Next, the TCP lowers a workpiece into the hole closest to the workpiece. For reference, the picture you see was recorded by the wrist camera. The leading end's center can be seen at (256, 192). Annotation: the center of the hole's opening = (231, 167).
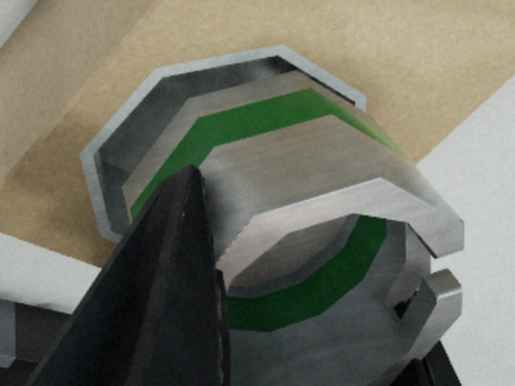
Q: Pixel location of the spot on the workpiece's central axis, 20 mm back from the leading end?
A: (301, 270)
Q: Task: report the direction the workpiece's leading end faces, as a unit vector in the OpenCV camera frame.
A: [-0.34, -0.46, 0.82]
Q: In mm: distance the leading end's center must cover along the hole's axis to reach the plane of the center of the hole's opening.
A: 7.1 mm
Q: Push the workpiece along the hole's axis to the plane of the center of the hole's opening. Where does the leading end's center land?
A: (246, 162)
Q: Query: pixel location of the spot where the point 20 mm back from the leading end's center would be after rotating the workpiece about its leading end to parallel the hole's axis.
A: (287, 288)
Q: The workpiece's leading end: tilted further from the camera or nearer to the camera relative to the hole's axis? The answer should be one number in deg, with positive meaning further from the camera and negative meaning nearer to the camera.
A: +8
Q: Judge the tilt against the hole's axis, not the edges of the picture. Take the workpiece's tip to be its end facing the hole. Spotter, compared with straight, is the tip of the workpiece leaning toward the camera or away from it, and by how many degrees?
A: Away from the camera, 8°
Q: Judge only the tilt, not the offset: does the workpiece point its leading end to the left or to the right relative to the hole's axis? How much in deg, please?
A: 7° left
